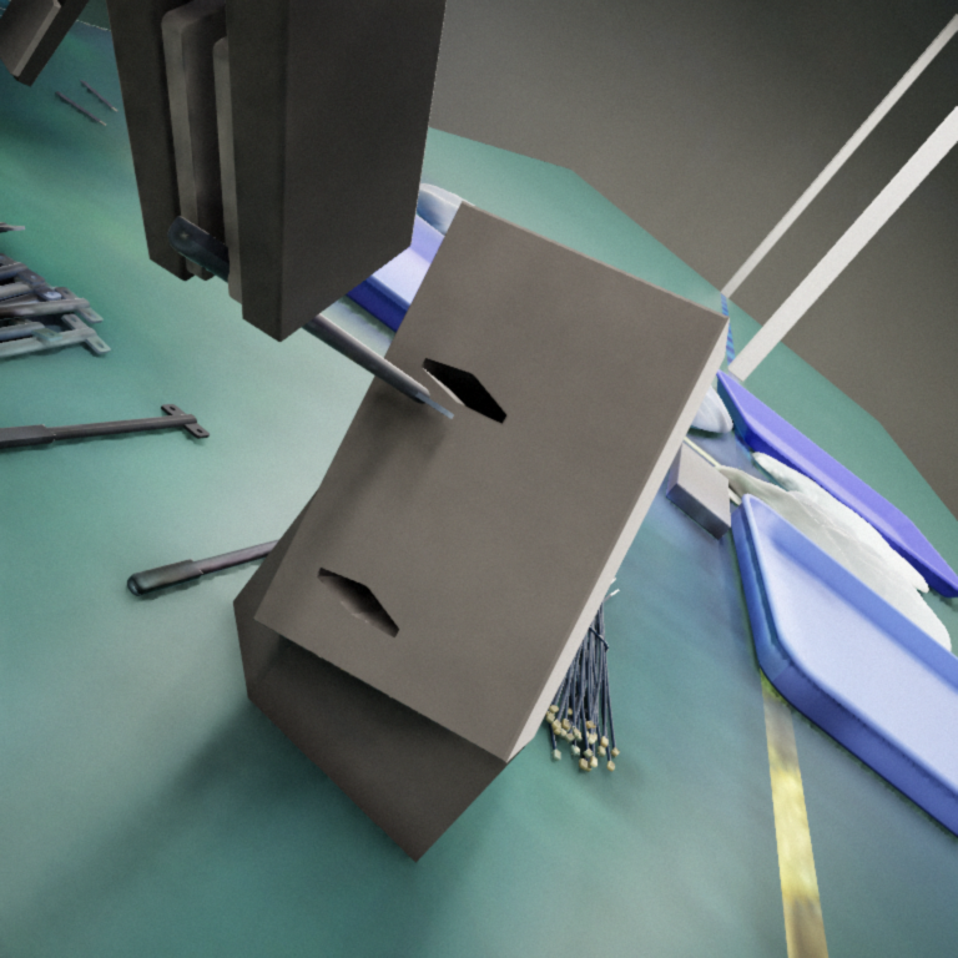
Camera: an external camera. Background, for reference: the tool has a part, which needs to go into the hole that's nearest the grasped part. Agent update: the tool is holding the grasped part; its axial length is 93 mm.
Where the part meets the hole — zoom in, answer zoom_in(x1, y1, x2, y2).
zoom_in(270, 280, 570, 580)
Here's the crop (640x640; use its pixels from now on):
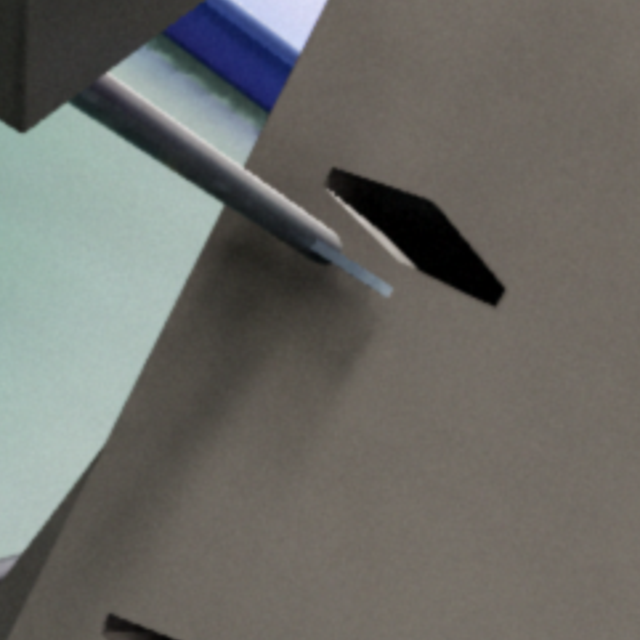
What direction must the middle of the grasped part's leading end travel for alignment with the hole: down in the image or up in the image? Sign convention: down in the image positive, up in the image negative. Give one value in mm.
-1.5
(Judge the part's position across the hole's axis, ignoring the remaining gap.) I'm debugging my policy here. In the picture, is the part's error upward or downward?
Downward
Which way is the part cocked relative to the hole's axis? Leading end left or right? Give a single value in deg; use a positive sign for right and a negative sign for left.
3
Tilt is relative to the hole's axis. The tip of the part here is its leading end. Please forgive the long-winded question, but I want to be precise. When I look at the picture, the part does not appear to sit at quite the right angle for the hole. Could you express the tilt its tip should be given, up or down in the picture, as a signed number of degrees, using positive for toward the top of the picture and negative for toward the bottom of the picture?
+2°
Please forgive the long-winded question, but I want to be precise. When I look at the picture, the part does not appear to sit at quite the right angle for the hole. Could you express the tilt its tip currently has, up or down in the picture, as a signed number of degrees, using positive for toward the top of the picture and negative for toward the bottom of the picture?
-2°
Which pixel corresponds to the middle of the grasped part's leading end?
(320, 245)
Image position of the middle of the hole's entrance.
(415, 231)
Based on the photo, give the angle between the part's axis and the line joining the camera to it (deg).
22
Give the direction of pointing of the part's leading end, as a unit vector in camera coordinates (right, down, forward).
[0.26, 0.13, 0.96]
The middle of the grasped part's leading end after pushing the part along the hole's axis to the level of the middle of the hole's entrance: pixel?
(326, 249)
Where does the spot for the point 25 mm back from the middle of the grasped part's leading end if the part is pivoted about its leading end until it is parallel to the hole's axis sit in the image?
(247, 194)
